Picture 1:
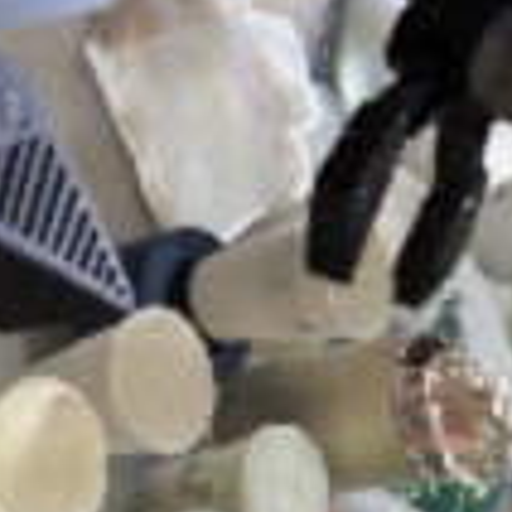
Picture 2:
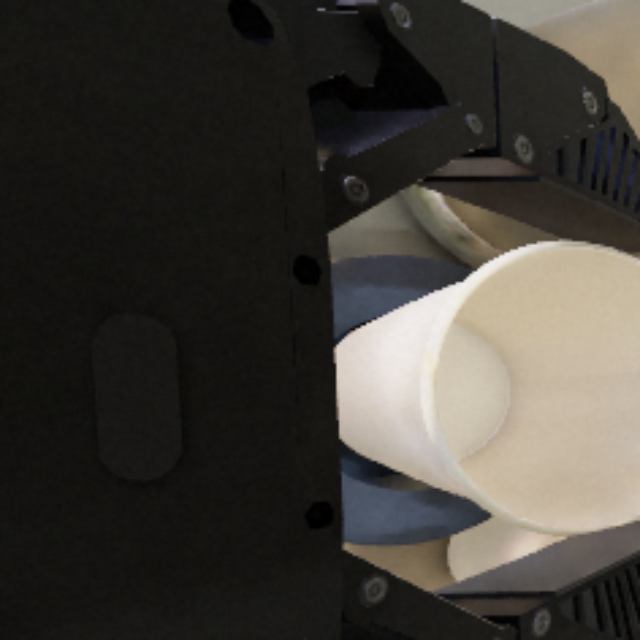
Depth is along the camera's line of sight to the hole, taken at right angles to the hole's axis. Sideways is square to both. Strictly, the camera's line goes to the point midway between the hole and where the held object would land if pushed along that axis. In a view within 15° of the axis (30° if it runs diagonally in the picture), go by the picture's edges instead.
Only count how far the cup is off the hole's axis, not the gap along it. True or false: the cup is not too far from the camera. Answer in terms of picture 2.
True

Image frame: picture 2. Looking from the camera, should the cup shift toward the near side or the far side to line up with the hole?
Far side

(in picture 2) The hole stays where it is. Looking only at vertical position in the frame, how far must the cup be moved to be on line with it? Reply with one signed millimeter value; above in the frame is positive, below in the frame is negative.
-3.5 mm

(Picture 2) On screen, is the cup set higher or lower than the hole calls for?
higher

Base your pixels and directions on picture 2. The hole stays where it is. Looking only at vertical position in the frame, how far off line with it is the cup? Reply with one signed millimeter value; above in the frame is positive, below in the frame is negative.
+3.5 mm

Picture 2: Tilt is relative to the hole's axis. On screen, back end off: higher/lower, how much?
Higher, 4°
